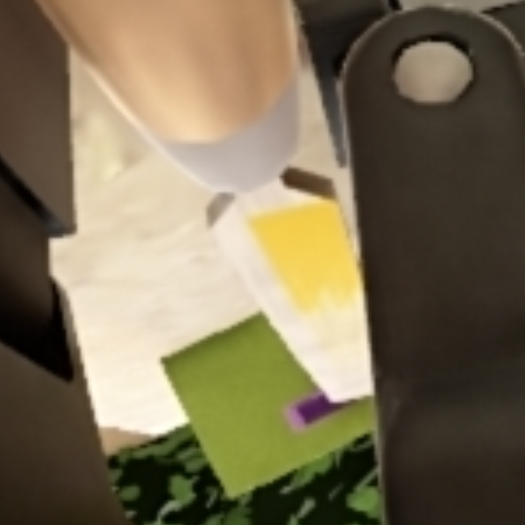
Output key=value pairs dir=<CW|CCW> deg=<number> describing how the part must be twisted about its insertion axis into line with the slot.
dir=CCW deg=16
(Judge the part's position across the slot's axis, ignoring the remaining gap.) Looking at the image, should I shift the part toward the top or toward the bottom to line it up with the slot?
Shift it toward the bottom of the image.
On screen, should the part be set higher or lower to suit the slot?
lower
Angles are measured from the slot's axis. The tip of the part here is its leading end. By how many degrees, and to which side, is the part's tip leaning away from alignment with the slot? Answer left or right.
3 degrees, right
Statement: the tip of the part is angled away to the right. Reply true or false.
true
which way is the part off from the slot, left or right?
right
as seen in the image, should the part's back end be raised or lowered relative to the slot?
it should be lowered.
